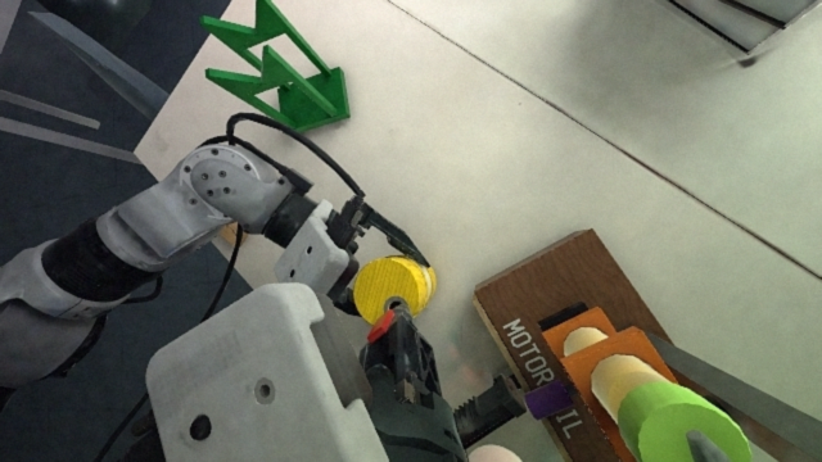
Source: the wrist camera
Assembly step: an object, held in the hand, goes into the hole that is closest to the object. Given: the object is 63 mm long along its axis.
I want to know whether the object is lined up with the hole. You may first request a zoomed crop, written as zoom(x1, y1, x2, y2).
zoom(340, 250, 470, 380)
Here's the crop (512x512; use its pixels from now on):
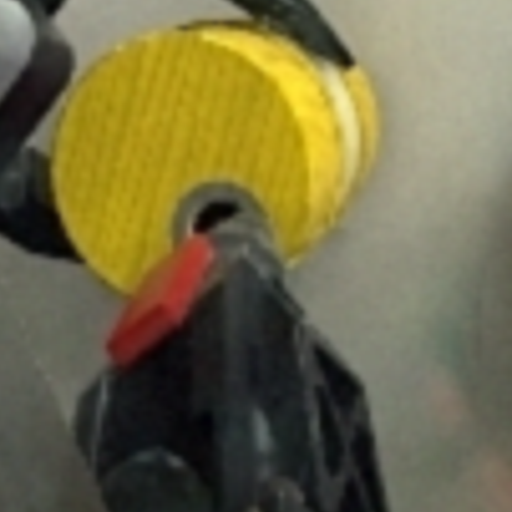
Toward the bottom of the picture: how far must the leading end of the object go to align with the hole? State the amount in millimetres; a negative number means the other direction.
+1.3
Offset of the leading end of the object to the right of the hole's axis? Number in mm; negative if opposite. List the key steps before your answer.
Leading end at (251, 232), hole at (220, 233)
Gap along the axis ≈ 3.2 mm
Pushed straight in, it lands at (255, 229)
Its miss has a component of 35.5 px right
Scale that way ≈ 4.55 px/mm
Offset = 35.5 / 4.55 = 7.8 mm
Final answer: +7.8
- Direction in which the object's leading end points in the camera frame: [0.12, -0.12, 0.99]
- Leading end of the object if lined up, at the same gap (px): (215, 236)
